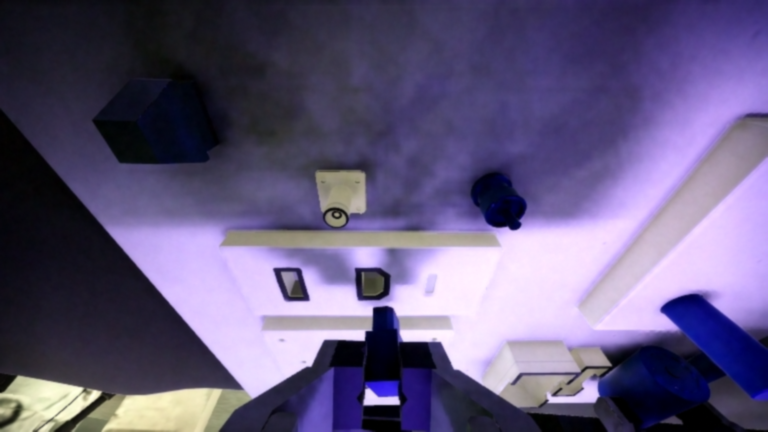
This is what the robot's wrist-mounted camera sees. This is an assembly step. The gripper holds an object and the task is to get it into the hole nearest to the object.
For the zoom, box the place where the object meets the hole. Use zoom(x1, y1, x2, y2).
zoom(300, 230, 490, 420)
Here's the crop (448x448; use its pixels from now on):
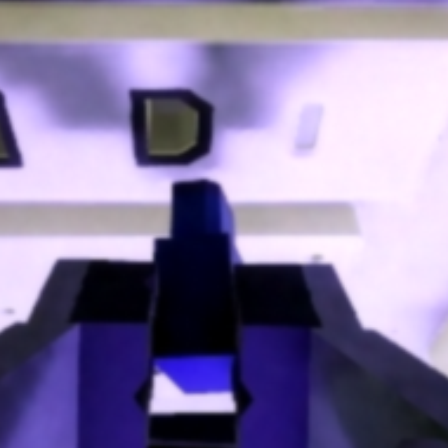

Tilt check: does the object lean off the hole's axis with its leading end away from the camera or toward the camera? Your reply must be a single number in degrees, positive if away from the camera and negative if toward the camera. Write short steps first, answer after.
If it were straight, the object would be seen about 59° from end-on
It's seen about 65° from end-on
Its back end leans 65 - 59 = 6° away from the camera, so its leading end points toward the camera
So: -6

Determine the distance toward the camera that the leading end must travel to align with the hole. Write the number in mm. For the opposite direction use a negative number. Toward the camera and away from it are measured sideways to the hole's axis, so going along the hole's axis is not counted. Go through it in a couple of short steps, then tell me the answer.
Leading end at (205, 201), hole at (171, 130)
Gap along the axis ≈ 12.4 mm
Pushed straight in, it lands at (204, 144)
Its miss has a component of 14.6 px away from the camera
Scale that way ≈ 3.13 px/mm
Offset = 14.6 / 3.13 = 4.7 mm
So: 4.7

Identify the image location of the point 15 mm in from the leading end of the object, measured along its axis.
(206, 290)

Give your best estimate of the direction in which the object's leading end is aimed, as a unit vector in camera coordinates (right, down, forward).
[0.01, -0.67, 0.74]

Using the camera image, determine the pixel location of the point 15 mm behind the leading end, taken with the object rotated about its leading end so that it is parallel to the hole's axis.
(208, 286)

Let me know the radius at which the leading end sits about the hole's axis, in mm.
8.0
